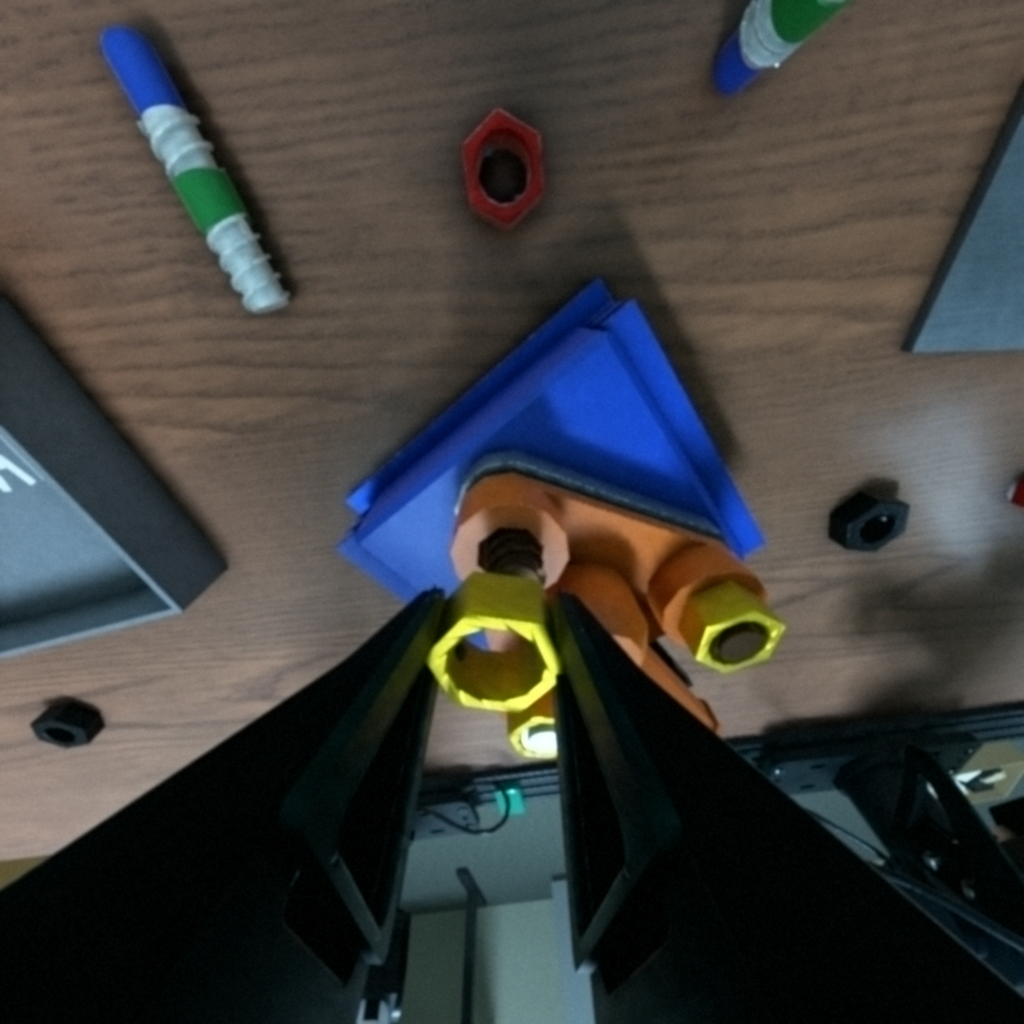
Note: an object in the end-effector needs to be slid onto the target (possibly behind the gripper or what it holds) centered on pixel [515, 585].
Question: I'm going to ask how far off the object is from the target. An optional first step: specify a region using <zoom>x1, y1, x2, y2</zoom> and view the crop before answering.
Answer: <zoom>370, 500, 590, 720</zoom>
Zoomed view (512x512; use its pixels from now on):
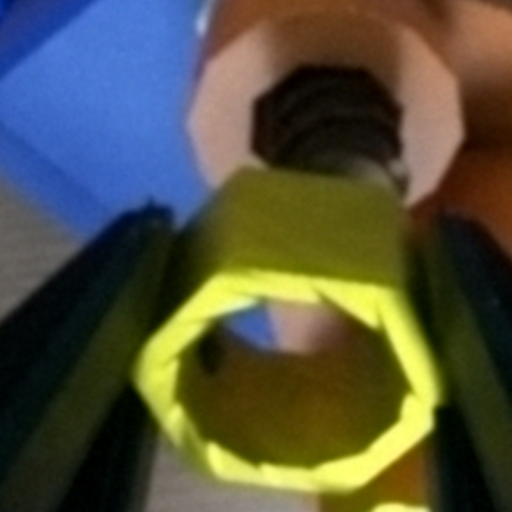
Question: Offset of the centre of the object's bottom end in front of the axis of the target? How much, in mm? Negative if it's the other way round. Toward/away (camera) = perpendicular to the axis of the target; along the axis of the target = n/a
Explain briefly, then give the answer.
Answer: Leading end at (298, 277), target at (338, 199)
Gap along the axis ≈ 16.5 mm
Pushed straight on, it lands at (297, 185)
Its miss has a component of 15.9 px toward the viewer
Scale that way ≈ 5.8 px/mm
Offset = 15.9 / 5.8 = 2.7 mm
Final answer: +2.7
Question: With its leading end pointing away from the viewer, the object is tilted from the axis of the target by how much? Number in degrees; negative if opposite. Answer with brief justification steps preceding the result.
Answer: If it were straight, the object would be seen about 45° from end-on
It's seen about 42° from end-on
Its tail end leans 45 - 42 = 3° toward the viewer, so its leading end points away from the viewer
Final answer: +3
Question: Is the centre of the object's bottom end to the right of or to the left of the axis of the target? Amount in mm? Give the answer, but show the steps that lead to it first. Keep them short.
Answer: Leading end at (298, 277), target at (338, 199)
Gap along the axis ≈ 16.5 mm
Pushed straight on, it lands at (297, 185)
Its miss has a component of 40.1 px to the left
Scale that way ≈ 7.42 px/mm
Offset = 40.1 / 7.42 = 5.4 mm
Final answer: Left, 5.4 mm
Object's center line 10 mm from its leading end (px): (294, 342)
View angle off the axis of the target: 41°
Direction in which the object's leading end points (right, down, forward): [0.01, -0.42, 0.91]
